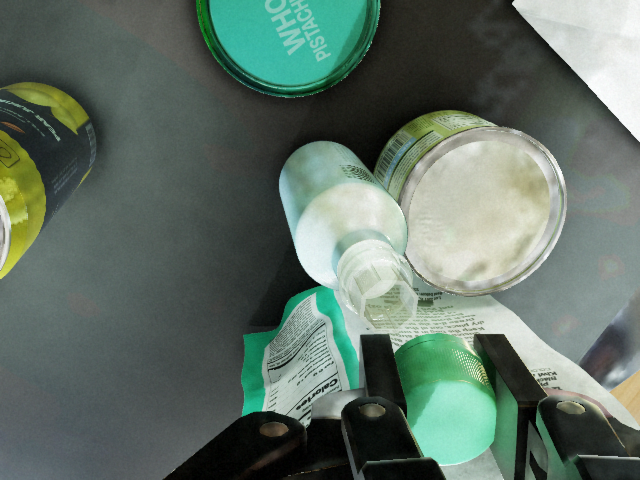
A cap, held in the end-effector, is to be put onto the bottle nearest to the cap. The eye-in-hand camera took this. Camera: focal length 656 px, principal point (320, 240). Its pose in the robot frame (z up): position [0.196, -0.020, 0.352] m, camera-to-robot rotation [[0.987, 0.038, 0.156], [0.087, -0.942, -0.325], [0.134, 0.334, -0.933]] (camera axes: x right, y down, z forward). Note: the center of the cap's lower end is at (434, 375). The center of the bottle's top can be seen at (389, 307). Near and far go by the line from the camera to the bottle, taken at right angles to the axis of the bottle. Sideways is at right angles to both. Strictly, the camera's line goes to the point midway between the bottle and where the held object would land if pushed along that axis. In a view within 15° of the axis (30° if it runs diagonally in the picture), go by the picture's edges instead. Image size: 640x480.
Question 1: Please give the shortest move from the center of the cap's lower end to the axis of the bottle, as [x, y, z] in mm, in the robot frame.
[0.8, -4.7, 0.0]
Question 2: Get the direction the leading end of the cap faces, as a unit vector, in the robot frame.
[0.14, 0.04, -0.99]
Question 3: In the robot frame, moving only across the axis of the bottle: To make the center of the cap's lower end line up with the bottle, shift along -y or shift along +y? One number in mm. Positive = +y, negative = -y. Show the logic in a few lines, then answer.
Move right ≈ -1.9 mm, along [0.84, 0.55, 0.00]
Move to the far side ≈ 4.4 mm, along [0.55, -0.84, 0.00]
y: -1.9 × 0.55 + 4.4 × -0.84 = -4.7 mm
Final answer: -4.7
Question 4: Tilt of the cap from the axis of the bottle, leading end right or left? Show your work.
Leading end at (434, 375)
10 mm back along its center line: (440, 398)
If it were straight, that would be at (446, 397)
The difference has a component of 6.0 px left
At about 4.21 px/mm, that's 6.0 / 4.21 = 1.4 mm
Its rear end leans asin(1.4 / 10) = 8° that way, so its leading end points right
Final answer: Right
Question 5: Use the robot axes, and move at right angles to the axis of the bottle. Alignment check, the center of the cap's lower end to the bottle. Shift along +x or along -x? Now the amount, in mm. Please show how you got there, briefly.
Move right ≈ -1.9 mm, along [0.84, 0.55, 0.00]
Move to the far side ≈ 4.4 mm, along [0.55, -0.84, 0.00]
x: -1.9 × 0.84 + 4.4 × 0.55 = 0.8 mm
Final answer: +x, 0.8 mm
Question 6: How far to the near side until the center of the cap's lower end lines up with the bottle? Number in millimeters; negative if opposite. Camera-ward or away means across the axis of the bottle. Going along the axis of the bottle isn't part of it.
-4.4
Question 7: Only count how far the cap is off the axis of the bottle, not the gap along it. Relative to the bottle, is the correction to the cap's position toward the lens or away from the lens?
Away from the lens
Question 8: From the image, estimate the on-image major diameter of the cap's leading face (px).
98 px
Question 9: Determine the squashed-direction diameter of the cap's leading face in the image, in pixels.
82 px
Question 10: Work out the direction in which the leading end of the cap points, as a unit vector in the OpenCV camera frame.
[0.01, -0.37, 0.93]
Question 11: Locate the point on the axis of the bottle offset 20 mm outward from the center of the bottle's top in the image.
(404, 336)
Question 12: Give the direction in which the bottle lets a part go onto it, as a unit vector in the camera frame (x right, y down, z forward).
[-0.13, -0.33, 0.93]
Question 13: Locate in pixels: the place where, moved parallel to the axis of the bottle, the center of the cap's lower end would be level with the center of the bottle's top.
(388, 293)
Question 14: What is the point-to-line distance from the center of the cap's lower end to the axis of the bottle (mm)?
4.8 mm
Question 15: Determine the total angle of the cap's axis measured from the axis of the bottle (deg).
9 degrees
